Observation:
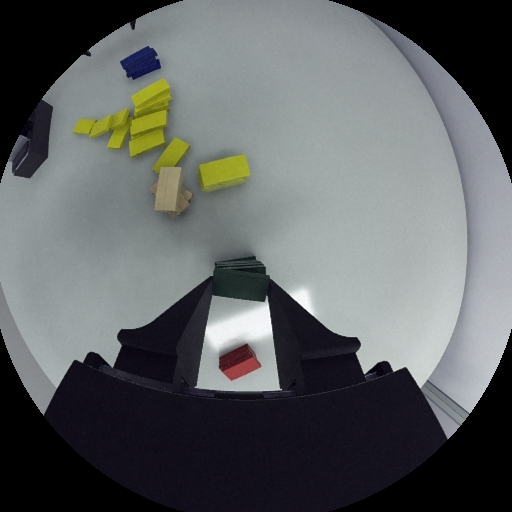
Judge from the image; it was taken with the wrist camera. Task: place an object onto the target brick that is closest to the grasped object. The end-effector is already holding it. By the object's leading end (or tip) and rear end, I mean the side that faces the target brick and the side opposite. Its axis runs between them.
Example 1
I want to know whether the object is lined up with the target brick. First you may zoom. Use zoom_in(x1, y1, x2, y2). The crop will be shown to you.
zoom_in(170, 220, 280, 330)
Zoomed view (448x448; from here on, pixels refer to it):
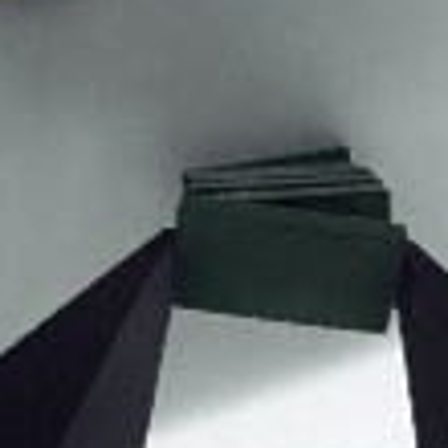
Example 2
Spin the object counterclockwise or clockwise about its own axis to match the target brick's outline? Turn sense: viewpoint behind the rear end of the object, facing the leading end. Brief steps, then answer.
Across its leading end, its midline runs from (177, 241) to (394, 271)
Matched to the target brick, that would run from (177, 259) to (396, 253)
So it's rolled about 11° clockwise
So: counterclockwise
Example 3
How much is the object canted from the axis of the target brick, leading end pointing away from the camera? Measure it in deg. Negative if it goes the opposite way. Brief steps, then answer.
Leading end at (286, 257)
10 mm back along its center line: (285, 284)
If it were straight, that would be at (291, 274)
The difference has a component of 9.3 px away from the camera
At about 5.24 px/mm, that's 9.3 / 5.24 = 1.8 mm
Its rear end leans asin(1.8 / 10) = 10° that way, so its leading end points towards the camera
So: -10
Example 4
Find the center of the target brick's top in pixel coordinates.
(285, 248)
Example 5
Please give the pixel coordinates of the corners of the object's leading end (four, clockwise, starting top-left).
(182, 191), (405, 223), (383, 315), (173, 287)
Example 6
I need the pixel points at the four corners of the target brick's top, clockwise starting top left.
(175, 202), (388, 189), (390, 290), (184, 306)
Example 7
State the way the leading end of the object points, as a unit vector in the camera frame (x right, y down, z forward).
[-0.06, -0.36, 0.93]
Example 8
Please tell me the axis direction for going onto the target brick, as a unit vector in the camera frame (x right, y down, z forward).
[-0.17, -0.16, 0.97]
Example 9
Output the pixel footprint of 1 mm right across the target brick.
5.0
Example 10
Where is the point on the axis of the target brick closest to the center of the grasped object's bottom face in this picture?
(288, 259)
